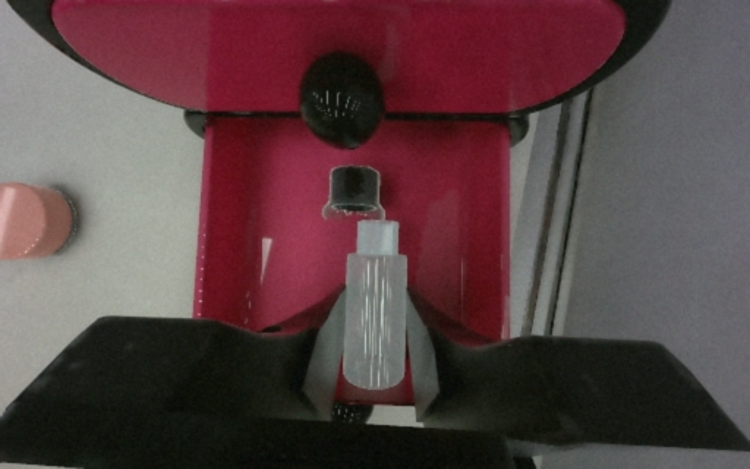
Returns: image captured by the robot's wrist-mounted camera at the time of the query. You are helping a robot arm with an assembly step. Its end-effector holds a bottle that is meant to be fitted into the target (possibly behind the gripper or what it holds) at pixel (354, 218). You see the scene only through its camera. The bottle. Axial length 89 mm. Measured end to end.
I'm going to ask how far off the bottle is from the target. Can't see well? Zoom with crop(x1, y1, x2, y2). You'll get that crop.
crop(290, 180, 480, 370)
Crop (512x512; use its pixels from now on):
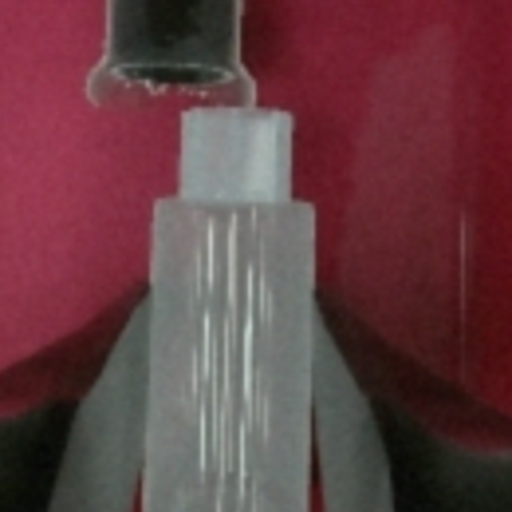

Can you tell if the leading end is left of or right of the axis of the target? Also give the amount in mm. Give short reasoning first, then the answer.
Leading end at [237, 113], target at [172, 103]
Gap along the axis ≈ 2.1 mm
Pushed straight in, it lands at [237, 104]
Its miss has a component of 65.2 px right
Scale that way ≈ 4.4 px/mm
Offset = 65.2 / 4.4 = 14.8 mm
=> 14.8 mm right
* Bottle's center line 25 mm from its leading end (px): [233, 225]
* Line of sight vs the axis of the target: 83°
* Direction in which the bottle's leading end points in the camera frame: [0.03, -1.00, 0.05]
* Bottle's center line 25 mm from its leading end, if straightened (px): [233, 225]
